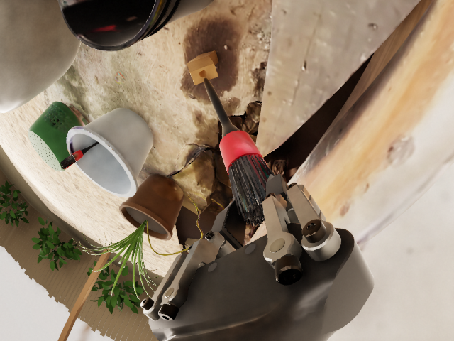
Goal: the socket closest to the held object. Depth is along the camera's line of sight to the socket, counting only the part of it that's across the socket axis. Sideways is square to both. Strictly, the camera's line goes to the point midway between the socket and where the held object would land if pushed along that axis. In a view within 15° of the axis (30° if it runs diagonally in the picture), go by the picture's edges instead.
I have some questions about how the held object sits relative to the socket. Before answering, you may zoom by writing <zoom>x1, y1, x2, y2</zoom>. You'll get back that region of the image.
<zoom>160, 50, 260, 150</zoom>
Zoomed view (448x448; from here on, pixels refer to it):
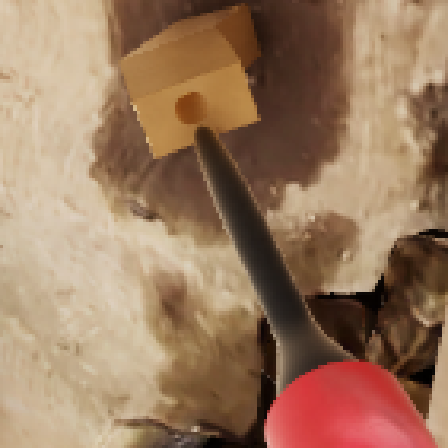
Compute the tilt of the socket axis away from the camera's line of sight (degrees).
22°
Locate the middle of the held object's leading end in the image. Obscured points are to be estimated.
(201, 130)
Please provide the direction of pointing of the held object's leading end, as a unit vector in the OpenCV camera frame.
[-0.27, -0.74, 0.62]
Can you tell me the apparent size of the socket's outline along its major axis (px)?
35 px
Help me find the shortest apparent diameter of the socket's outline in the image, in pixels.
31 px
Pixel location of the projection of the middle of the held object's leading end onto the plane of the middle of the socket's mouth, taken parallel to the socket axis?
(199, 127)
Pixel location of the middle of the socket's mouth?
(191, 108)
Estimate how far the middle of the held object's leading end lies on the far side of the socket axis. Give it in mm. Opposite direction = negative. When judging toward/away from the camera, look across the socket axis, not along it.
7.2
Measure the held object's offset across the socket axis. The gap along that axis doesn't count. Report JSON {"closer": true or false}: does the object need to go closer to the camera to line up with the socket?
{"closer": true}
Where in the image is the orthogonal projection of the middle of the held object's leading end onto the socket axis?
(193, 111)
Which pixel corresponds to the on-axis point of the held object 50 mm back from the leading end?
(236, 202)
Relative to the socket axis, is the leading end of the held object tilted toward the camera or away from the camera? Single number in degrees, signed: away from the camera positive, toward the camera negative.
-4
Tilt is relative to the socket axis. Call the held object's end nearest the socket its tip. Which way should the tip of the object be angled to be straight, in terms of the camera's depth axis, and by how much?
Away from the camera, 4°
